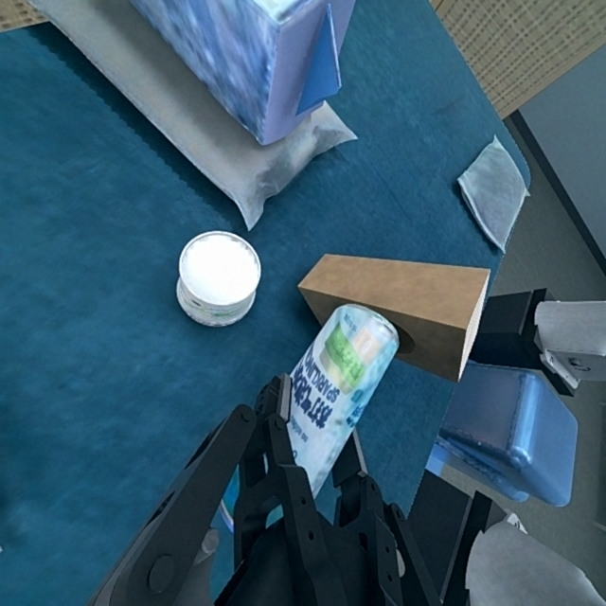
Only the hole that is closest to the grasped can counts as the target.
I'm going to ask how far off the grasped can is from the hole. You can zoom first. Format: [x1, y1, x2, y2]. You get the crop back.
[200, 180, 510, 490]
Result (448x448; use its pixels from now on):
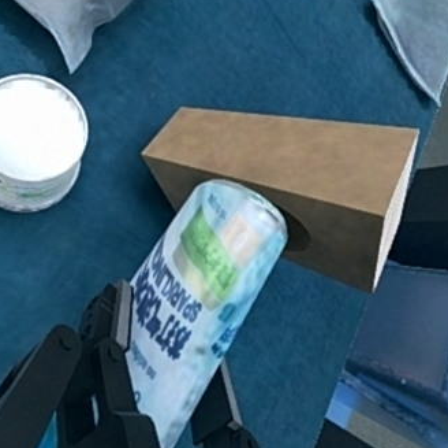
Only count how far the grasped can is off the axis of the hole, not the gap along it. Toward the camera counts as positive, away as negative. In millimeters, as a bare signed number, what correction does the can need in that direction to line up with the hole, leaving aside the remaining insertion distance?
-29.5
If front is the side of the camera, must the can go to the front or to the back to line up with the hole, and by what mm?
To the back, 29.5 mm.
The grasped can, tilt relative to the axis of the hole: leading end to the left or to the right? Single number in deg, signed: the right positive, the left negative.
0
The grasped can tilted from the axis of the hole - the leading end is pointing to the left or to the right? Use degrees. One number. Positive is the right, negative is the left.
0
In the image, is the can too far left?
Yes
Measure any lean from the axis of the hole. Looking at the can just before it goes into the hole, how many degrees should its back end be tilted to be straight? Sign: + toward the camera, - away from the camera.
+6°
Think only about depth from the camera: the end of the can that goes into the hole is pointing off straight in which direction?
Toward the camera
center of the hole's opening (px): (265, 224)
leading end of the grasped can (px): (243, 206)
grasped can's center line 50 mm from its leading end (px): (195, 283)
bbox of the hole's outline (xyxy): [226, 194, 311, 251]
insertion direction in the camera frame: [0.59, -0.72, 0.37]
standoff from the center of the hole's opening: 11.7 mm
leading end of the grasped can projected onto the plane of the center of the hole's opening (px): (253, 190)
